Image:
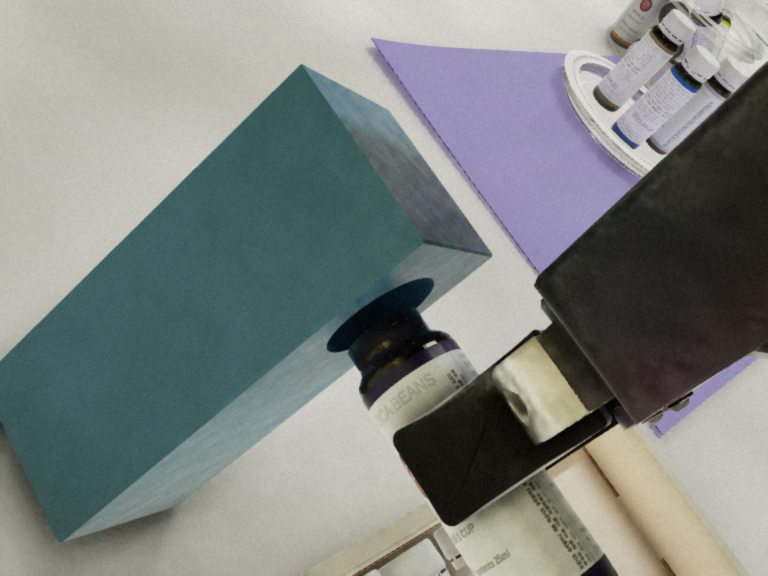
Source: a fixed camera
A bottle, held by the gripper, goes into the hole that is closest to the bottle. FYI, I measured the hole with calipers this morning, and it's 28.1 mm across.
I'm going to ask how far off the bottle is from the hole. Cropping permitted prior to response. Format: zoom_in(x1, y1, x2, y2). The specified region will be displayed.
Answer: zoom_in(280, 106, 750, 576)
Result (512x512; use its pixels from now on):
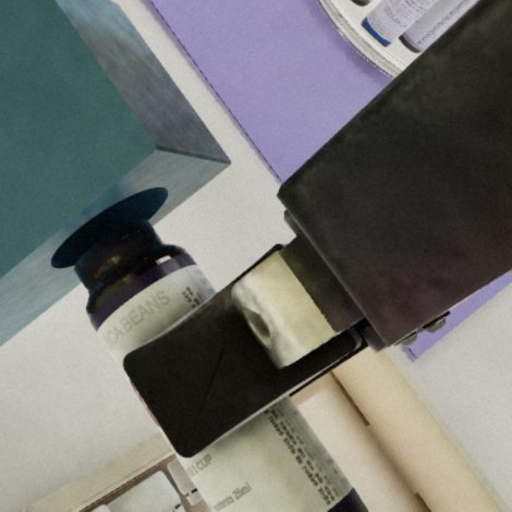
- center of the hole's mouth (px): (110, 228)
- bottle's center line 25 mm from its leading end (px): (181, 349)
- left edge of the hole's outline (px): (52, 266)
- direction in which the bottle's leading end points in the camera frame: [-0.54, -0.79, 0.29]
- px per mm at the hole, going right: 4.9
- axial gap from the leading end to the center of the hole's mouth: 3.0 mm
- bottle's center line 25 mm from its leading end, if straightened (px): (179, 350)
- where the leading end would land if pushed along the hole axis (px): (104, 234)

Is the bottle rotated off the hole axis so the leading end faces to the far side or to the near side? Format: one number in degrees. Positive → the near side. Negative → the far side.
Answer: -1

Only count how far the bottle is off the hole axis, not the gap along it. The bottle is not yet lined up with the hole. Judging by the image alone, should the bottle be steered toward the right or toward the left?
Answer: Toward the right

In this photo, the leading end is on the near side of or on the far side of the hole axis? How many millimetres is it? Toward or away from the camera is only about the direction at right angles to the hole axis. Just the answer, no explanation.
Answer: 1.0 mm to the far side

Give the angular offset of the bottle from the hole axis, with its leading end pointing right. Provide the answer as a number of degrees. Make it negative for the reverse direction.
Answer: -1

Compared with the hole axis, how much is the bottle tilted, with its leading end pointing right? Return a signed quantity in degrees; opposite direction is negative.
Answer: -1
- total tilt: 1°
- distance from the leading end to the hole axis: 2.0 mm
